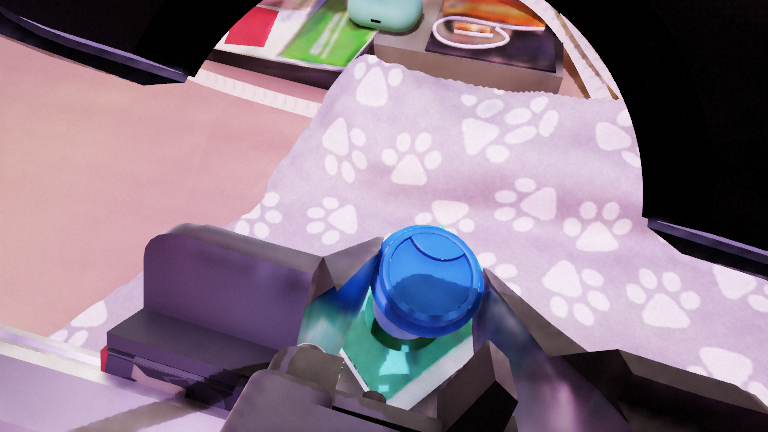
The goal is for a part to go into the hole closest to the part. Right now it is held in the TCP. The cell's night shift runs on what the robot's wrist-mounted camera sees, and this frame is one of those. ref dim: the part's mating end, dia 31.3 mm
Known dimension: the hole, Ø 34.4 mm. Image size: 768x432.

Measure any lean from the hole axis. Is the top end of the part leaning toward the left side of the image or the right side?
Right side
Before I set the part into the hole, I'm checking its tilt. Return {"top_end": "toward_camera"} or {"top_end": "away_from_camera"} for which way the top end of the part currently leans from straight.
{"top_end": "toward_camera"}
